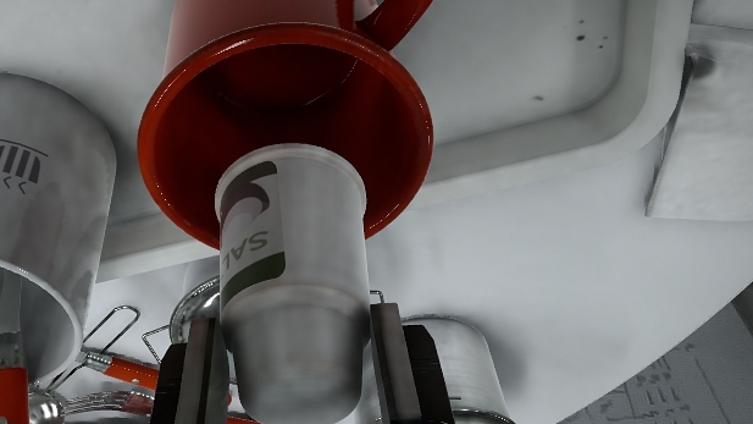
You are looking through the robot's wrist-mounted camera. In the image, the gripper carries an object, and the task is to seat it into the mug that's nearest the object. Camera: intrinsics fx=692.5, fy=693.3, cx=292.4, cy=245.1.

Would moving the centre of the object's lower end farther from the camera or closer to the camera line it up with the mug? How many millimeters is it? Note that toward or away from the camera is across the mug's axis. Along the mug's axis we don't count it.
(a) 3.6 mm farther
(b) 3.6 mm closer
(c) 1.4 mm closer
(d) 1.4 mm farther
b
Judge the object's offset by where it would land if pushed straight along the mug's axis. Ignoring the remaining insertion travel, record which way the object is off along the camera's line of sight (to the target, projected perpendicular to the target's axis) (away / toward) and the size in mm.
Away, 3.6 mm
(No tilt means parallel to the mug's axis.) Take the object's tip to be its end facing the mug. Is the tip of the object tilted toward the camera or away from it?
toward
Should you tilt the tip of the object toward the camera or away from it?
away
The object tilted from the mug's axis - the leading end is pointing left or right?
right
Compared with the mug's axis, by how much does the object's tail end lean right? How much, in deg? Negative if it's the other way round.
-2
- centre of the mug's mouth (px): (287, 164)
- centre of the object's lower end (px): (290, 200)
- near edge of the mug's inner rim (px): (276, 44)
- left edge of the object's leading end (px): (215, 205)
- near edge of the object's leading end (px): (285, 141)
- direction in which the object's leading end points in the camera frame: [-0.04, -0.74, 0.67]
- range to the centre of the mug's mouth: 21.7 cm
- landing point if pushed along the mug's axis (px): (288, 173)
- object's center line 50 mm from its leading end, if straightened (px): (302, 333)
